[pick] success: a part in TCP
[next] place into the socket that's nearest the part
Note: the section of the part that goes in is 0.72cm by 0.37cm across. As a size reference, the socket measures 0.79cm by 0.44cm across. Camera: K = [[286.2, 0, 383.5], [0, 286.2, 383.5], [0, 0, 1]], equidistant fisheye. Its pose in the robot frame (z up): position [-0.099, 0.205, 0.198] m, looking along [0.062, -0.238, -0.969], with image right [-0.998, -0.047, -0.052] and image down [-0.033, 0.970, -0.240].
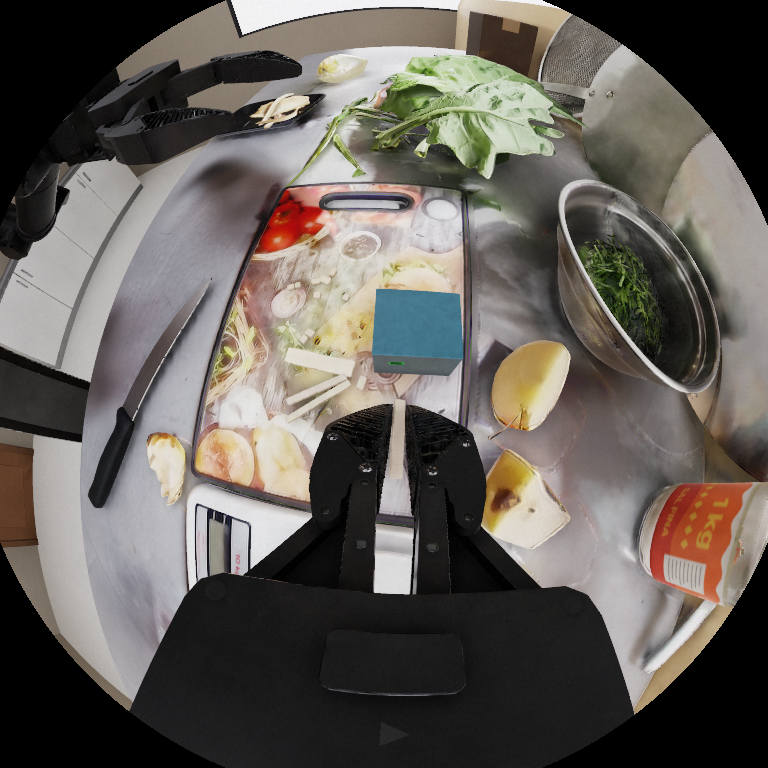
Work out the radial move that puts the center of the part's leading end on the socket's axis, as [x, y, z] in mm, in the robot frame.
[2.8, 0.0, -0.3]
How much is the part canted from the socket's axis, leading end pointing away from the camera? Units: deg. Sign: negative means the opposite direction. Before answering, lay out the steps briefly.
If it were straight, the part would be seen about 79° from end-on
It's seen about 79° from end-on
Its tail end leans 79 - 79 = 0°
Answer: 0
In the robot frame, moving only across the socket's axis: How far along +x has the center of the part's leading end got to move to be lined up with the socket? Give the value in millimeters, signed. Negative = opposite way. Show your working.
Move right ≈ -2.8 mm, along [-1.00, 0.00, -0.01]
Move farther from the camera ≈ 0.4 mm, along [0.01, 0.00, -1.00]
x: -2.8 × -1.0 + 0.4 × 0.01 = 2.8 mm
Answer: +2.8
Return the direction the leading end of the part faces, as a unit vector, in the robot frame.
[-0.01, -1.00, -0.01]
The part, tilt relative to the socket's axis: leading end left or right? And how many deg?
0°
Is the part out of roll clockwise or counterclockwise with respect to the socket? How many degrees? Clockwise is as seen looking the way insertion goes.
Hard to tell from this view: somewhere between 30° clockwise and 9° counterclockwise. I'd look again from closer, or from another side.
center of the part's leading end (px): (399,399)
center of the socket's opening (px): (396,363)
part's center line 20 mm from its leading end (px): (398,433)
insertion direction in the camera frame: [0.05, -0.97, 0.24]
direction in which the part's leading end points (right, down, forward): [0.06, -0.97, 0.25]
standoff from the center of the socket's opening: 22.5 mm
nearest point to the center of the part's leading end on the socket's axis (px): (394,399)
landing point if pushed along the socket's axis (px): (400,363)
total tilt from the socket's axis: 1°
